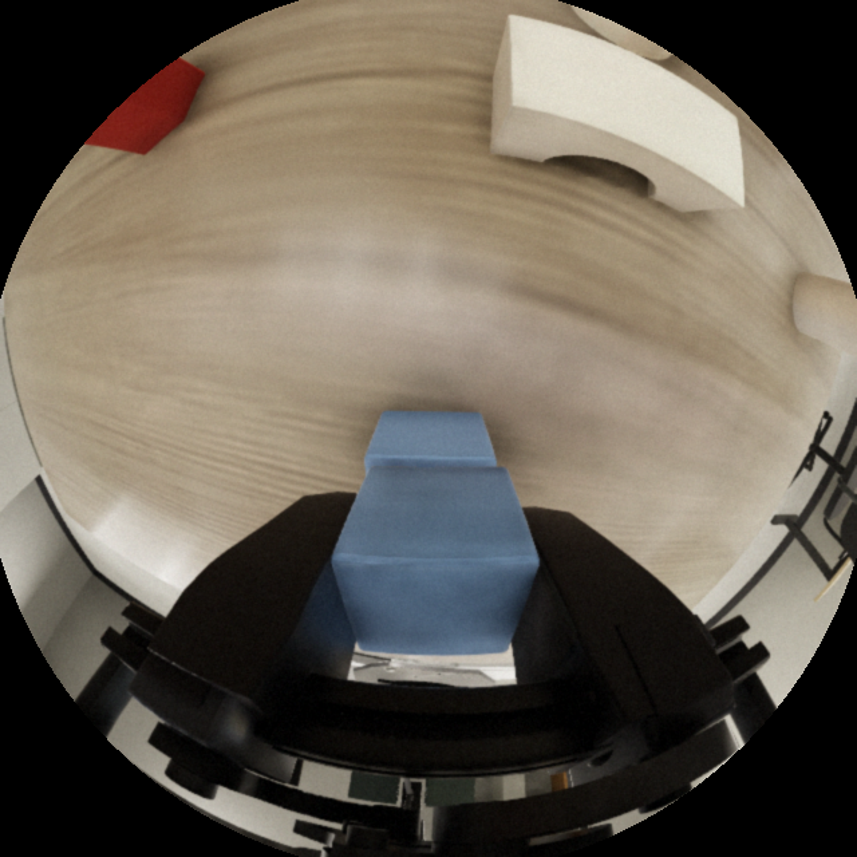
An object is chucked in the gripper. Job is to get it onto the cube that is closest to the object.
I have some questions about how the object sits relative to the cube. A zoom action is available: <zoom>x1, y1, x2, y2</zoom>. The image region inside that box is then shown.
<zoom>280, 410, 590, 720</zoom>
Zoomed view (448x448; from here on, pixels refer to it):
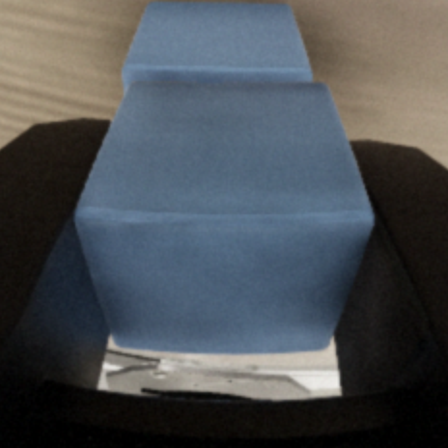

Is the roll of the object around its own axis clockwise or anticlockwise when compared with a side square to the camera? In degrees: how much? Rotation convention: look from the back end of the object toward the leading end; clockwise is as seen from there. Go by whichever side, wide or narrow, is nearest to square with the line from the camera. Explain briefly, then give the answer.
Across its leading end, its midline runs from (135, 155) to (318, 157)
Square to the camera, that would run from (135, 155) to (319, 157)
So it's rolled about 0°
=> 0 degrees

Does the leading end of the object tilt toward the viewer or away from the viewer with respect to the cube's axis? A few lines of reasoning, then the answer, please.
If it were straight, the object would be seen about 44° from end-on
It's seen about 39° from end-on
Its back end leans 44 - 39 = 5° toward the viewer, so its leading end points away from the viewer
=> away

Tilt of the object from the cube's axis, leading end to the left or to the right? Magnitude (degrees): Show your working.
Leading end at (227, 158)
20 mm back along its center line: (226, 256)
If it were straight, that would be at (224, 264)
The difference has a component of 1.4 px to the right
At about 8.01 px/mm, that's 1.4 / 8.01 = 0.2 mm
Its back end leans asin(0.2 / 20) = 1° that way, so its leading end points to the left
=> left, 1 degree

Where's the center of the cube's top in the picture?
(214, 144)

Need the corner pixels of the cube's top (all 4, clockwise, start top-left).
(117, 68), (315, 73), (293, 202), (136, 196)

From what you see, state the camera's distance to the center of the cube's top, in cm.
7.4 cm

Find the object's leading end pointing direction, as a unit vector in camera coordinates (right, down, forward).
[0.03, -0.38, 0.93]
